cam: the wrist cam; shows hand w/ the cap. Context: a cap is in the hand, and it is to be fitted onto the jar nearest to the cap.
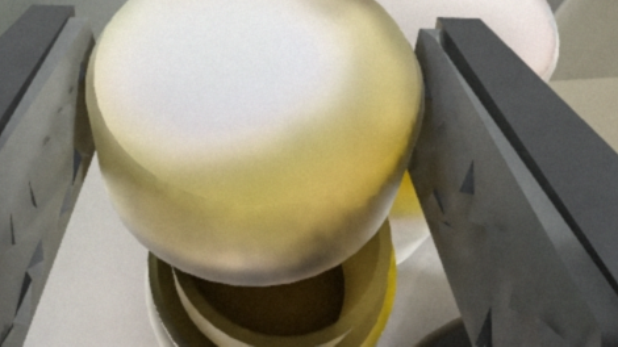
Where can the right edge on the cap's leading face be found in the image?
(398,173)
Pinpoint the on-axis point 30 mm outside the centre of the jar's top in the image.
(313,110)
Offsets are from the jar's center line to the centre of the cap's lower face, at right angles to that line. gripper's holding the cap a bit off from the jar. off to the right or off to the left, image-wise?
to the left
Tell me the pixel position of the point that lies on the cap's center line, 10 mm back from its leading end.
(253,90)
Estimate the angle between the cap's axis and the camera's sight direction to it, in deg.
33°
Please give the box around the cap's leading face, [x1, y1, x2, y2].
[101, 38, 397, 292]
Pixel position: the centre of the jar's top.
(279,229)
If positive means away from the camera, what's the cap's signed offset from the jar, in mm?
+4.8 mm
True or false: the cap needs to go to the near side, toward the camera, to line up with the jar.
True
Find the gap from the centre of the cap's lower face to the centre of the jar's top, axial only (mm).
10.5 mm
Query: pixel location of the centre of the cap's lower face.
(249,146)
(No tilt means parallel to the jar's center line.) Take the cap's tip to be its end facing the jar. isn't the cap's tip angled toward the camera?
yes
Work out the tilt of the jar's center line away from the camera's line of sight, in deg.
18°
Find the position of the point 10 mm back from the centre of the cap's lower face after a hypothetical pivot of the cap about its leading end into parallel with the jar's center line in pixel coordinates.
(254,102)
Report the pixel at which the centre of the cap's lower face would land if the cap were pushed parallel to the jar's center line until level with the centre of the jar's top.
(245,182)
